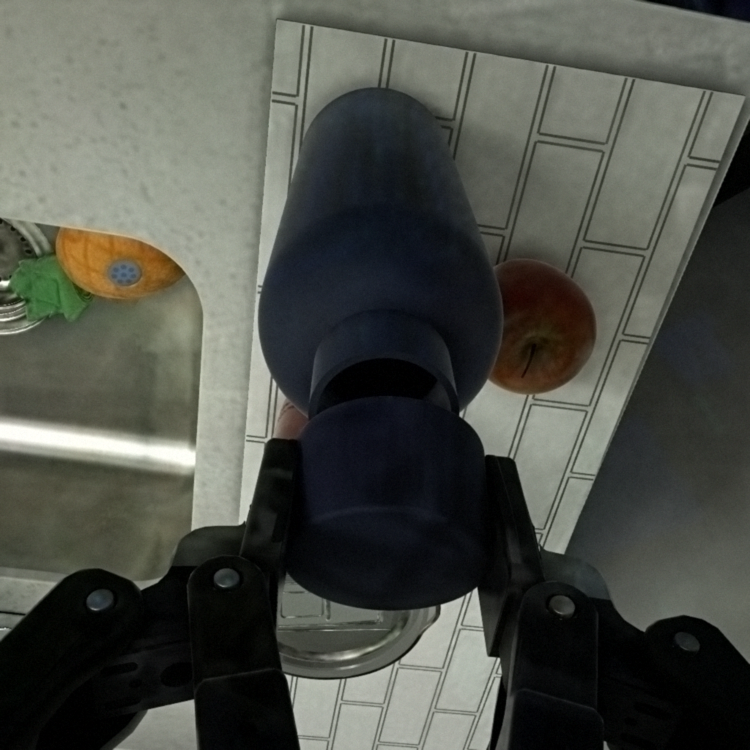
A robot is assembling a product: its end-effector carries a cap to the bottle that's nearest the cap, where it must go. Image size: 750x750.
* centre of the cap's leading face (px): [389, 455]
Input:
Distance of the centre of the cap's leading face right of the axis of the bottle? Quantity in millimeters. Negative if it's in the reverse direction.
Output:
0.8
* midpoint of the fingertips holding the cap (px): [387, 475]
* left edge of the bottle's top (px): [307, 419]
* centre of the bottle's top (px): [383, 416]
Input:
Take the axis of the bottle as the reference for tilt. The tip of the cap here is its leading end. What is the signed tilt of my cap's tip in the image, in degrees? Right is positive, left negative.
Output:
3°
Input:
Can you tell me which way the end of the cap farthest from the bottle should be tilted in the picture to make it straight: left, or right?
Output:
Right
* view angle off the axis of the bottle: 35°
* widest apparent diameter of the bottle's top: 151 px
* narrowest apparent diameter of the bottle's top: 123 px
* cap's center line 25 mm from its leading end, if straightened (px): [392, 534]
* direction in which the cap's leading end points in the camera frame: [0.04, -0.74, 0.67]
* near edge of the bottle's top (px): [381, 350]
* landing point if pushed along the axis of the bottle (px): [387, 417]
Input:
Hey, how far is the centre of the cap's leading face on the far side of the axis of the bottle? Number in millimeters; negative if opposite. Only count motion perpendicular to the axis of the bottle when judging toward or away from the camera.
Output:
0.5
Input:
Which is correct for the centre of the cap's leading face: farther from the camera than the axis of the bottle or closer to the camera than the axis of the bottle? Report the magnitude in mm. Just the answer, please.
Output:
farther, 0.5 mm
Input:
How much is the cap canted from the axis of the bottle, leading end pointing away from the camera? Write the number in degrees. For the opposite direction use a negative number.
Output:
-16
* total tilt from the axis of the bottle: 16°
